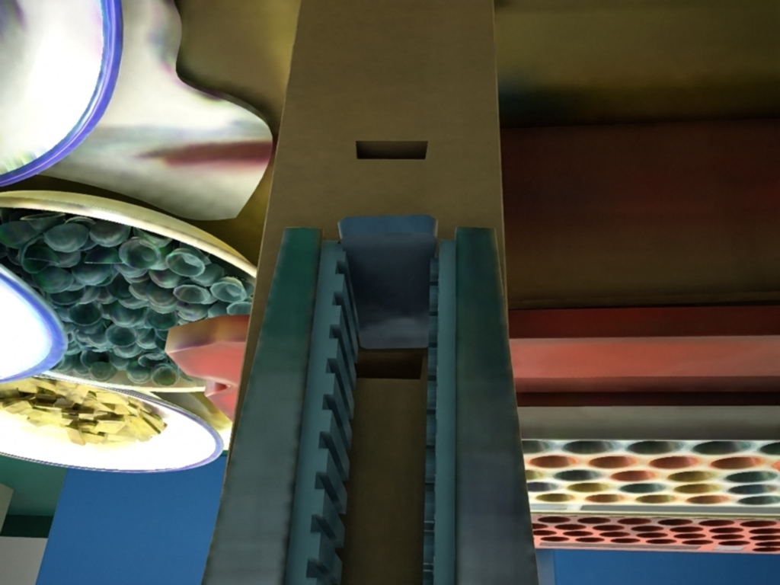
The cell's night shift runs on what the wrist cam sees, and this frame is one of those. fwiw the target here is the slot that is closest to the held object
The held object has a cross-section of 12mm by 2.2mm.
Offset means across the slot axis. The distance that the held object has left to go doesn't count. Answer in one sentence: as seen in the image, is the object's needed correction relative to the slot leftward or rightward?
Its needed correction is leftward.
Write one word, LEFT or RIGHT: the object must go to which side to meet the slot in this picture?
LEFT
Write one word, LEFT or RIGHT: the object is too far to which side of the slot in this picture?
RIGHT
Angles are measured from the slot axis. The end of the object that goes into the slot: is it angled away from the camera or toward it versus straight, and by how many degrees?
Away from the camera, 2°
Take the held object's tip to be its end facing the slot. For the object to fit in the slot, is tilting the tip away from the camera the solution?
No
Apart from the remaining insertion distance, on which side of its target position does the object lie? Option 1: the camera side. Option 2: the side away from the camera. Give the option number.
2
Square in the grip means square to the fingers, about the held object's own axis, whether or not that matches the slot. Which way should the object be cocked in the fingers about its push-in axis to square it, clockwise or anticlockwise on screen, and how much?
clockwise, 3°
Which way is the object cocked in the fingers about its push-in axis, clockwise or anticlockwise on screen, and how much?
anticlockwise, 3°
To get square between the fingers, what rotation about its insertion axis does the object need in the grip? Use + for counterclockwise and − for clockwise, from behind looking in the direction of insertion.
-3°
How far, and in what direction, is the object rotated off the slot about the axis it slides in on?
3 degrees counterclockwise
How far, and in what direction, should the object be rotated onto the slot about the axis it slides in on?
3 degrees clockwise
